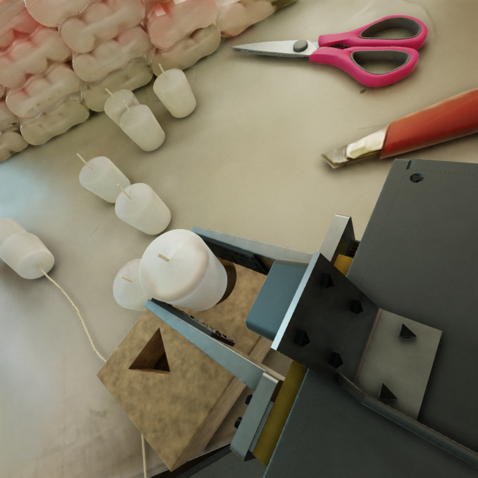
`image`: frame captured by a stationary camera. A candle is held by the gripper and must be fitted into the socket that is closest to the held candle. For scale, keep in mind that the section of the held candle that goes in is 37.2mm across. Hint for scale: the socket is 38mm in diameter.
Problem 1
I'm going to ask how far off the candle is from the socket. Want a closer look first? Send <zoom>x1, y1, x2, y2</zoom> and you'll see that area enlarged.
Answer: <zoom>130, 210, 280, 360</zoom>
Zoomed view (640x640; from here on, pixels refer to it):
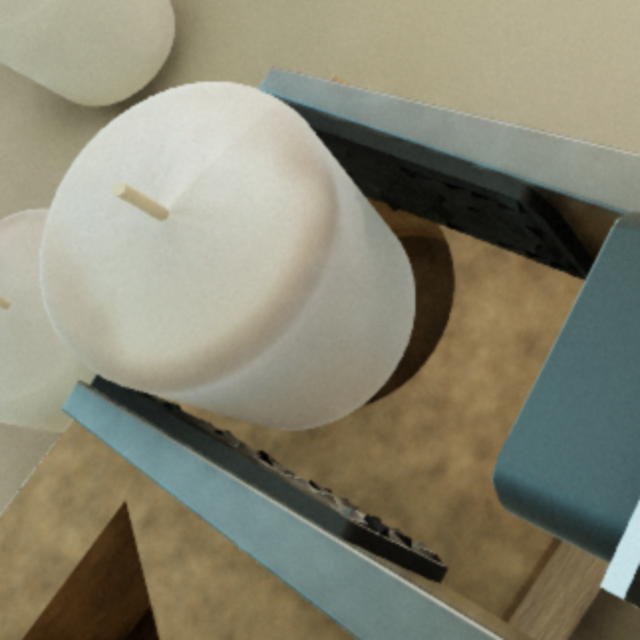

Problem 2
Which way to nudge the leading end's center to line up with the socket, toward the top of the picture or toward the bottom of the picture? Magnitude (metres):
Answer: 0.0091 m up

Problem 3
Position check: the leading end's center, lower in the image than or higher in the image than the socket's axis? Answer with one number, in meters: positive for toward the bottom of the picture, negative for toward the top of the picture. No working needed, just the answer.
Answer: +0.0091

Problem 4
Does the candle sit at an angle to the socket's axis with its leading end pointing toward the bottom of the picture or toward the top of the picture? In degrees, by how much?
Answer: 1° down

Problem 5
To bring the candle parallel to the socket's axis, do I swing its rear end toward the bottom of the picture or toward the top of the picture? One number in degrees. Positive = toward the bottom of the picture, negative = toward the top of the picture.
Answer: +1

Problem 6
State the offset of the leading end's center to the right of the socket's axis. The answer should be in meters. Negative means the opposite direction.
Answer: +0.0034

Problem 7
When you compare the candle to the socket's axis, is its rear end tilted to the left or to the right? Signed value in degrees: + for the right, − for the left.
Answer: 0

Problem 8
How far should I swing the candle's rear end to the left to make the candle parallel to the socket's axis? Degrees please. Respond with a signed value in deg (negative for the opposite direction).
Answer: 0
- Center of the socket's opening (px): (342, 292)
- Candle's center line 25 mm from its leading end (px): (230, 260)
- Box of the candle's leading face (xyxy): [206, 206, 418, 431]
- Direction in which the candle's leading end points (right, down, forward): [0.29, 0.41, 0.86]
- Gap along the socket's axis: 0.0197 m
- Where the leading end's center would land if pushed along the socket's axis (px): (360, 346)
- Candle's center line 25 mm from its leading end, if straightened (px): (230, 264)
